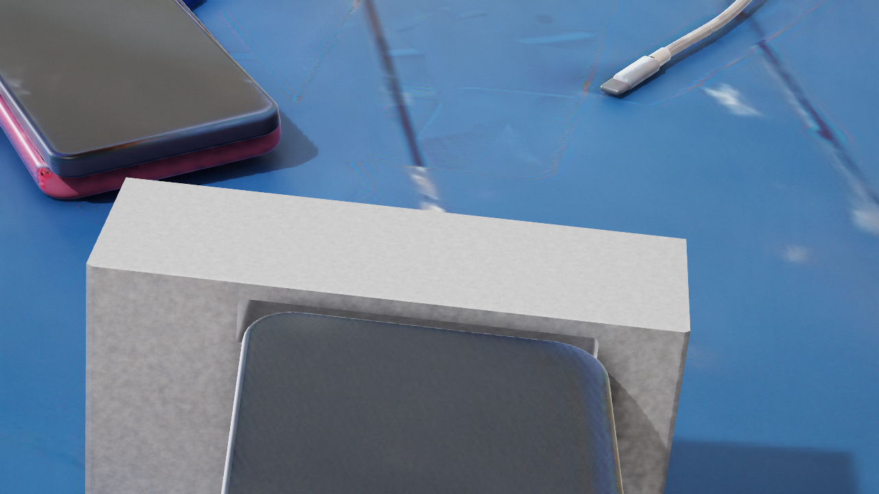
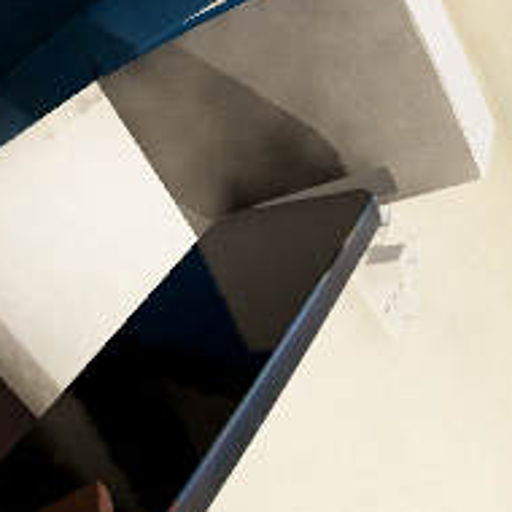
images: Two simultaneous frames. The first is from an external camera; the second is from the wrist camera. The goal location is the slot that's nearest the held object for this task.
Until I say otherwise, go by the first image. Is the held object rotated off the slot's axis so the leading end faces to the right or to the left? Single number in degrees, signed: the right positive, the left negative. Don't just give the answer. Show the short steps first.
Leading end at [424, 345]
30 mm back along its center line: [424, 430]
If it were straight, that would be at [411, 424]
The difference has a component of 13.6 px to the right
At about 5.18 px/mm, that's 13.6 / 5.18 = 2.6 mm
Its back end leans asin(2.6 / 30) = 5° that way, so its leading end points to the left
Answer: -5
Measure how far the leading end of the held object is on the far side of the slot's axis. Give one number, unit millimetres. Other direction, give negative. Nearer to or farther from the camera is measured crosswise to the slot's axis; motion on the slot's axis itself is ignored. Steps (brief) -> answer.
The first image: leading end at [424, 345], slot at [416, 341]
The second image: leading end at [299, 211], slot at [304, 204]
Let g be the gap along the axis, d the offset away from the first image's camera, and s the offset to the right in the first image
s ≈ 1.8 mm
In the first image it looks 0.5 mm out along the axis: 0.52 g + 0.85 d = 0.5
In the second image it looks 3.2 mm out along the axis: 0.62 g - 0.51 d + 0.6 s = 3.2
Solving: g = 2.6 mm, d = -1.0 mm
Answer: -1.0
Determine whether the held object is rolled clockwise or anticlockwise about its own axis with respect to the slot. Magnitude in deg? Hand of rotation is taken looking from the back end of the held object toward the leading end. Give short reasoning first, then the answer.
Across its leading end, its midline runs from [272, 327] to [574, 362]
Matched to the slot, that would run from [271, 335] to [575, 355]
So it's rolled about 3° clockwise
Answer: 3 degrees clockwise
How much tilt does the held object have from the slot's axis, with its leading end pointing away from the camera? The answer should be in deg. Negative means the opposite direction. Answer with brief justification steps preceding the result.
If it were straight, the held object would be seen about 31° from end-on
It's seen about 33° from end-on
Its back end leans 33 - 31 = 2° further from the camera, so its leading end points nearer to the camera
Answer: -2
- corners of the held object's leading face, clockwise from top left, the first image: [274, 306], [578, 341], [570, 382], [269, 348]
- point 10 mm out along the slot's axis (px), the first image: [411, 366]
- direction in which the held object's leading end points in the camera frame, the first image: [0.00, -0.51, 0.86]
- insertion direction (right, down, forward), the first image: [0.08, -0.47, 0.88]
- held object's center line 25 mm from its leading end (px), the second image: [271, 249]
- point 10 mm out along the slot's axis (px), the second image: [296, 218]
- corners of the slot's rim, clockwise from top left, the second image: [221, 215], [386, 165], [399, 191], [234, 237]
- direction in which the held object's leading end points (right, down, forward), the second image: [0.50, -0.57, 0.65]
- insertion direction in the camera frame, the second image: [0.42, -0.58, 0.70]
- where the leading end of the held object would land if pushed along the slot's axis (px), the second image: [301, 207]
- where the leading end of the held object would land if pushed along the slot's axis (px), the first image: [425, 338]
